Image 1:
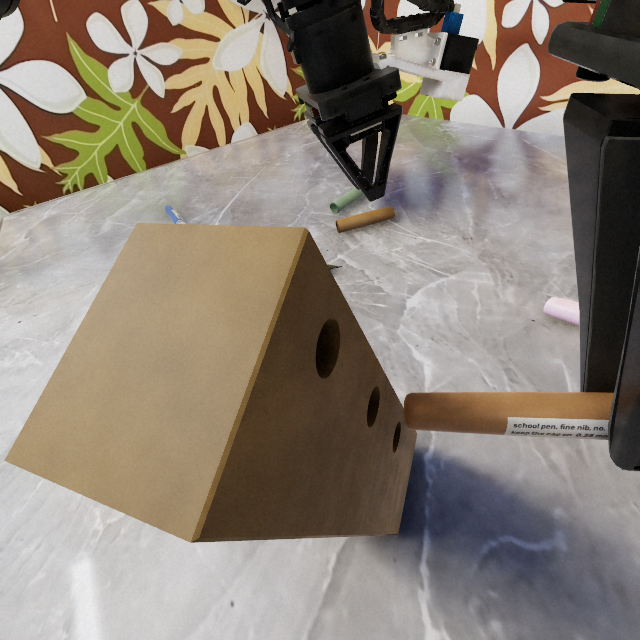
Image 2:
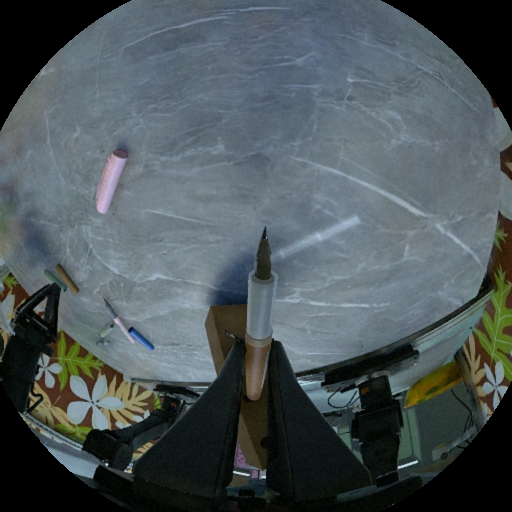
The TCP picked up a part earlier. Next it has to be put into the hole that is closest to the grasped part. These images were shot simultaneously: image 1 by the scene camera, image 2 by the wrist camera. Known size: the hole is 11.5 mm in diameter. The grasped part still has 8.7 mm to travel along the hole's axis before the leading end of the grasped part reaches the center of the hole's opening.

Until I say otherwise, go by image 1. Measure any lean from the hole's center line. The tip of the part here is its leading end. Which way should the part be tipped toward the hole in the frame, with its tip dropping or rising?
rising
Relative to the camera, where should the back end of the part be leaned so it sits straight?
Toward the camera
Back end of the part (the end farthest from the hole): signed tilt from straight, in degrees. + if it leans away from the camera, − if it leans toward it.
18°
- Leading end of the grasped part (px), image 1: (404, 410)
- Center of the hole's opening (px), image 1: (373, 406)
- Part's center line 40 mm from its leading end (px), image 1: (561, 414)
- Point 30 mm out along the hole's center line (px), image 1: (491, 431)
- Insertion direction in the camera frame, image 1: [-0.91, -0.12, 0.40]
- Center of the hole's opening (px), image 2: (250, 396)
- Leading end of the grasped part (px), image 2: (253, 395)
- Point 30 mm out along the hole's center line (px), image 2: (265, 388)
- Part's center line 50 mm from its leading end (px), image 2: (256, 364)
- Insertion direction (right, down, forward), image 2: [-0.36, 0.74, 0.58]
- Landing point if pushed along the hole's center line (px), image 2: (249, 397)
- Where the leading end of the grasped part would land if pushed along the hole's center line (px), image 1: (373, 404)
